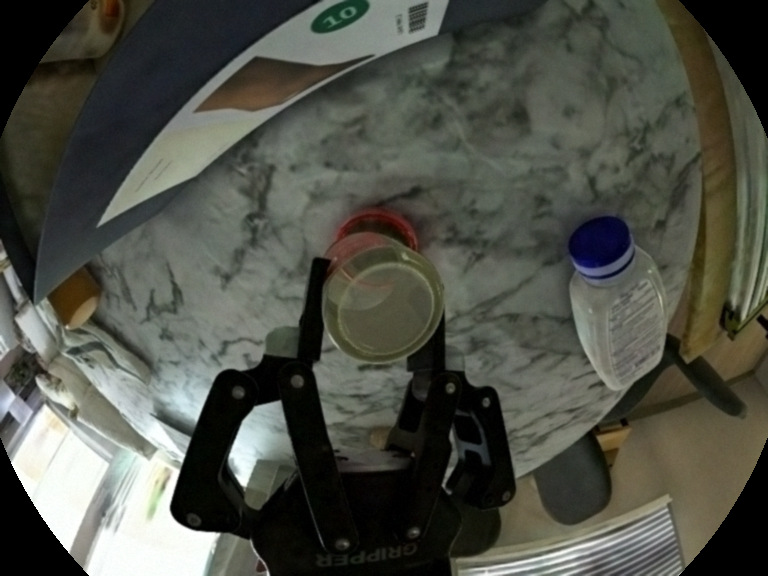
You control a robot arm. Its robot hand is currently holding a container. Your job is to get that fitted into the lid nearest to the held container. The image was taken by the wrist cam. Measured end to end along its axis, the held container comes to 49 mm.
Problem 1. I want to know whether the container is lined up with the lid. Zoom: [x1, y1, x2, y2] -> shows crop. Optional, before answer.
[210, 170, 410, 370]
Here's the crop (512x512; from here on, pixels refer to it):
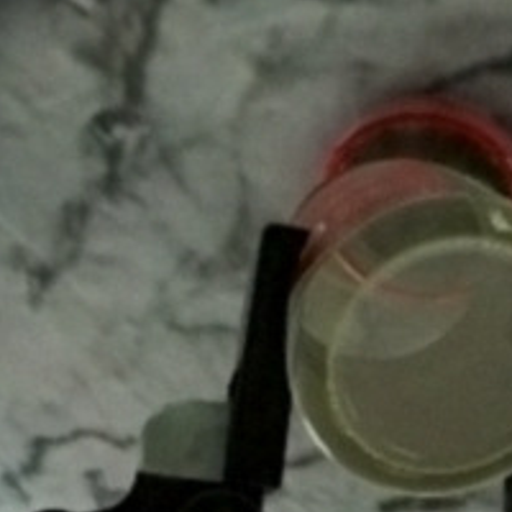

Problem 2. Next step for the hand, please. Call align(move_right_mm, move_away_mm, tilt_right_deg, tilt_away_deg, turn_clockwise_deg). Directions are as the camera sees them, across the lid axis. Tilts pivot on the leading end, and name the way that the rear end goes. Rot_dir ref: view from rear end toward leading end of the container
align(4.2, -5.3, -16, 18, 0)

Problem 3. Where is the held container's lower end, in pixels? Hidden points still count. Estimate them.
(384, 263)

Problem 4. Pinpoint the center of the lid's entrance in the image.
(421, 214)

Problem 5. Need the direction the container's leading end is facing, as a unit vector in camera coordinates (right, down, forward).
[-0.27, -0.33, 0.90]

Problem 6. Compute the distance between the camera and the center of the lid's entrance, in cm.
15.0 cm

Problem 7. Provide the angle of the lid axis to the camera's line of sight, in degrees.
26

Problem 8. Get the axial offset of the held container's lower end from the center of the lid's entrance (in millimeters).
14.0

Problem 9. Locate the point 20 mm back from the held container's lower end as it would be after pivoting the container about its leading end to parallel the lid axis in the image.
(365, 320)

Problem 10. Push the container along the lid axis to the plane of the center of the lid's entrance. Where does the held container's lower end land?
(395, 230)
